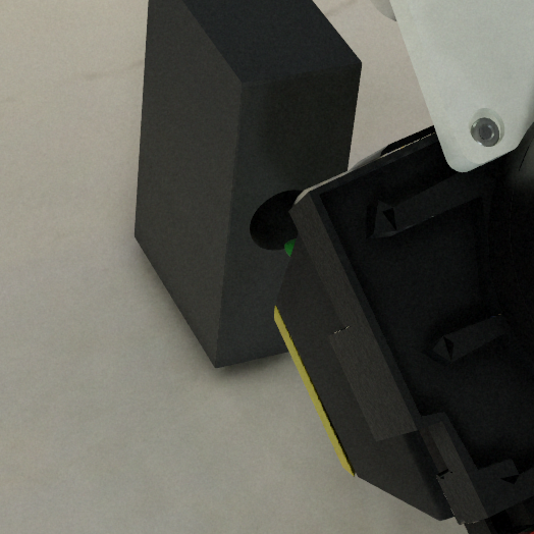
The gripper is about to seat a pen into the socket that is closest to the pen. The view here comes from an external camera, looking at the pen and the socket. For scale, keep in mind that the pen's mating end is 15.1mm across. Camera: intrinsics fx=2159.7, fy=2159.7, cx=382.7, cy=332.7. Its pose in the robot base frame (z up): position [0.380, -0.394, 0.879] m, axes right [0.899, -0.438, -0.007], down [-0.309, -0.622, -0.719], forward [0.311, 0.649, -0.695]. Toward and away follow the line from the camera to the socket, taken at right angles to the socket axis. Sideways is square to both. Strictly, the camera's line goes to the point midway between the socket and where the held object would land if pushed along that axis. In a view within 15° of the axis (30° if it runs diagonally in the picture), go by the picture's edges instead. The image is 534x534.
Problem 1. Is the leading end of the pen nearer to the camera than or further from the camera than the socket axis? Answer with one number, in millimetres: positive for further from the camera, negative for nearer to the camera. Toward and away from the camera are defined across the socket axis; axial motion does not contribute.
+3
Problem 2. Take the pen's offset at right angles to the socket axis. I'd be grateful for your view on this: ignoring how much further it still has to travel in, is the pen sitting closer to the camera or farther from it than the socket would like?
farther
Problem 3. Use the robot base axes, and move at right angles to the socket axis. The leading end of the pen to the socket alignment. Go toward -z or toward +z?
+z
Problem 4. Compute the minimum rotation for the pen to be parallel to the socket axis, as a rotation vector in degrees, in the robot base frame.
[7, 0, -9]
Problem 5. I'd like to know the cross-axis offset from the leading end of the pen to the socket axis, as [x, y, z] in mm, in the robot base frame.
[0.0, 0.0, 3.3]
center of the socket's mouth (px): [284, 220]
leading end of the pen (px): [291, 241]
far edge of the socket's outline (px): [298, 241]
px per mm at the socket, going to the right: 4.5
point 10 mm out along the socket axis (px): [302, 247]
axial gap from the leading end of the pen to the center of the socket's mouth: 4 mm
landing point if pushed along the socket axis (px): [284, 231]
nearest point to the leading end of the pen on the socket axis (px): [290, 230]
